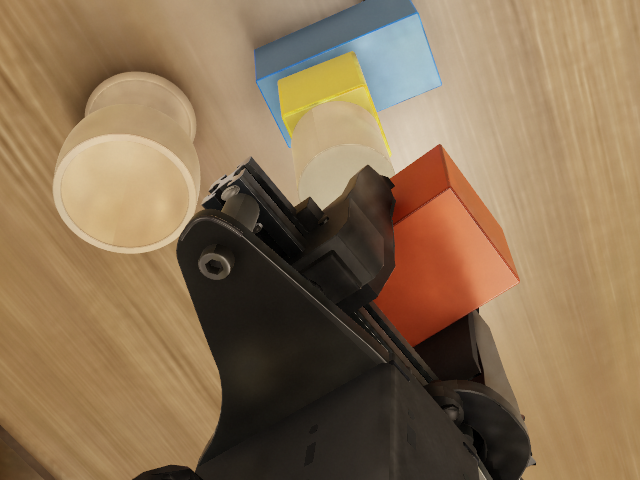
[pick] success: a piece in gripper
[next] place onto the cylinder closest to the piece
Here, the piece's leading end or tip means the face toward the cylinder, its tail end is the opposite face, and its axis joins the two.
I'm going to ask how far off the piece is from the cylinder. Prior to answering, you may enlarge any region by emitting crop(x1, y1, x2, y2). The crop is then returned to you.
crop(190, 60, 550, 420)
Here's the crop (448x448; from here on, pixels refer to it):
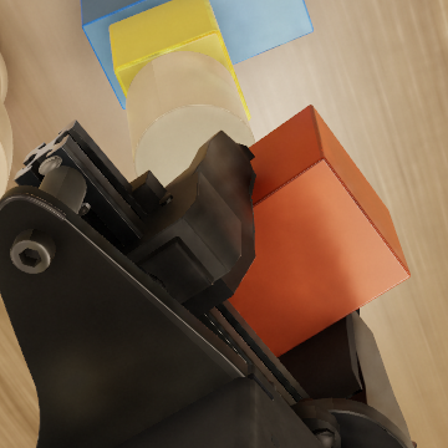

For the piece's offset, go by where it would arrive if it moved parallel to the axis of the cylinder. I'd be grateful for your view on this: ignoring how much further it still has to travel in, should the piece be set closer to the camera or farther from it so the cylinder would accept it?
closer

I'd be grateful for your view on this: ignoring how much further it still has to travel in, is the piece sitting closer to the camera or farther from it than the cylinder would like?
farther

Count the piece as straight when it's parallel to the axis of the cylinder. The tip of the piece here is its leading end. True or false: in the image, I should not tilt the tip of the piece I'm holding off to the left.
False

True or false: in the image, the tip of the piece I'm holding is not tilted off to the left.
True

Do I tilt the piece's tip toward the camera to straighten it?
Yes.

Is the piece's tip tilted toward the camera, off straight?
No.

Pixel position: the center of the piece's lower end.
(233, 236)

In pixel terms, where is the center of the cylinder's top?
(195, 160)

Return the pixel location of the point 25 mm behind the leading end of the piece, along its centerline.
(234, 292)

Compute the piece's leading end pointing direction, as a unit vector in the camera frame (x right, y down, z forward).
[0.06, -0.42, 0.90]

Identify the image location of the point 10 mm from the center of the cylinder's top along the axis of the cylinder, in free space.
(201, 182)

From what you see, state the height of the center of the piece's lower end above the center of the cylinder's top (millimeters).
30 mm

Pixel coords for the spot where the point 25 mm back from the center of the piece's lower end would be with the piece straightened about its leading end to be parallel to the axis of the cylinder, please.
(253, 310)

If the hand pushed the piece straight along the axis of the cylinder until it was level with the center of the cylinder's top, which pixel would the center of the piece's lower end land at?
(214, 165)

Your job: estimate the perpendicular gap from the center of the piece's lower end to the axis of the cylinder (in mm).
5 mm
